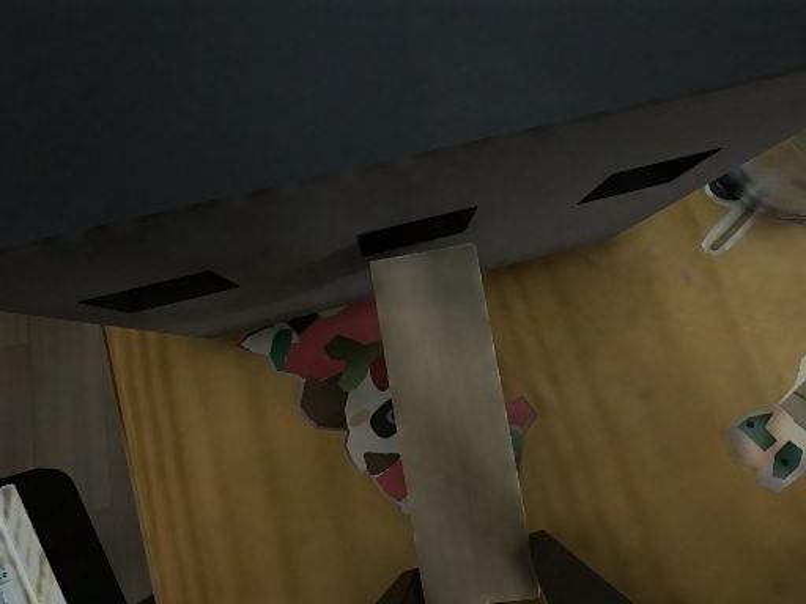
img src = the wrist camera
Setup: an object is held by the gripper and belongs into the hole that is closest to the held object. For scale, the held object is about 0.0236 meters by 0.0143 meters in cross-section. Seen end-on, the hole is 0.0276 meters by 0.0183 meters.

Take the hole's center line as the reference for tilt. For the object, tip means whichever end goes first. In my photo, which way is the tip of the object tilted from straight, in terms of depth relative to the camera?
Toward the camera
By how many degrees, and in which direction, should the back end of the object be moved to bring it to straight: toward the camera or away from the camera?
3°, toward the camera
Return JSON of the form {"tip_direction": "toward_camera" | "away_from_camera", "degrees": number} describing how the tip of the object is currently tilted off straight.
{"tip_direction": "toward_camera", "degrees": 3}
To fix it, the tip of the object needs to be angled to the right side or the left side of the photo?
It needs to be angled to the left side.
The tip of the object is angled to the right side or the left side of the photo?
It is angled to the right side.
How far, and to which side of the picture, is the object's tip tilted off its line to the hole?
5° to the right
